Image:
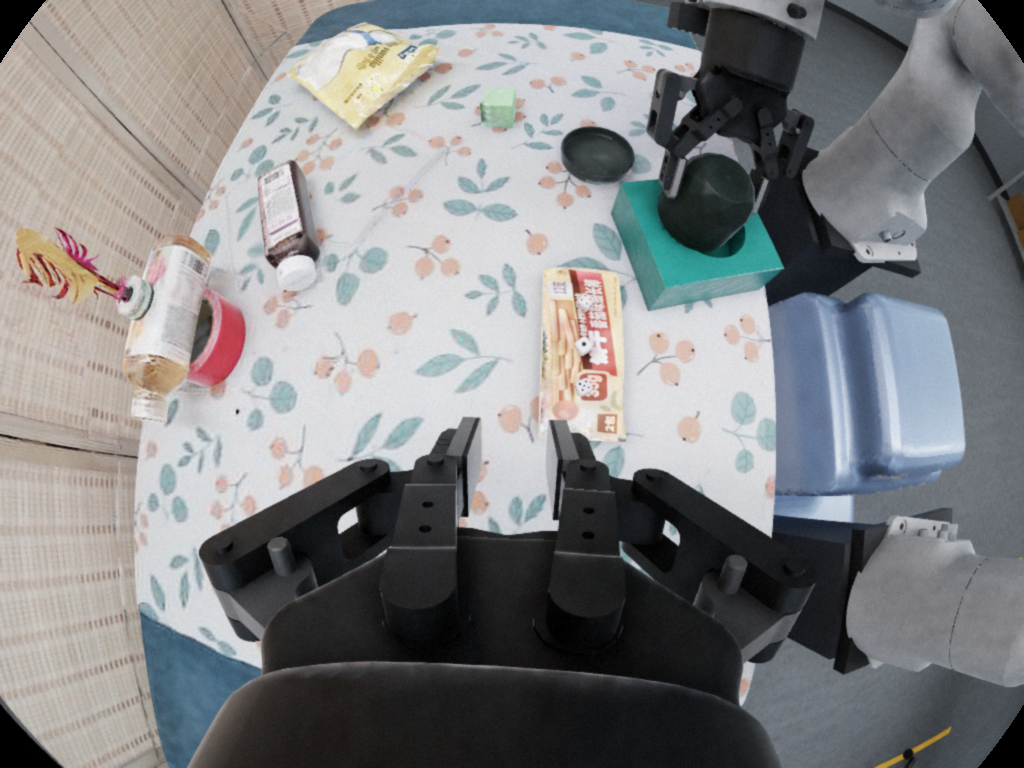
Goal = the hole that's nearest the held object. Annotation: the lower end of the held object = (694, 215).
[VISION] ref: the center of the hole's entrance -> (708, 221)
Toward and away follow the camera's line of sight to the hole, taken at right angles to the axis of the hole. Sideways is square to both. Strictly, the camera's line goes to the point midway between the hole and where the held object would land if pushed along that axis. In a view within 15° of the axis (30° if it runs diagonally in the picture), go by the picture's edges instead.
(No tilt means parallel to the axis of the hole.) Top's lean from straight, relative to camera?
2.8° toward the camera.
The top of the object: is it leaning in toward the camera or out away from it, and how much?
In toward the camera, 2.8 degrees
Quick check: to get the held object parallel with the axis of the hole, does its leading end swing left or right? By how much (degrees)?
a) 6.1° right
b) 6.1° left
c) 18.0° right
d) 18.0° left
a
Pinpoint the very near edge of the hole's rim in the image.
(691, 247)
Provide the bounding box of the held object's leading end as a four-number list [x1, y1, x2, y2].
[657, 180, 729, 251]
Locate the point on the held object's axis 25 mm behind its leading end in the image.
(706, 202)
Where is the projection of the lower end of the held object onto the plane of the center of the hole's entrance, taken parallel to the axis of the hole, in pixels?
(693, 217)
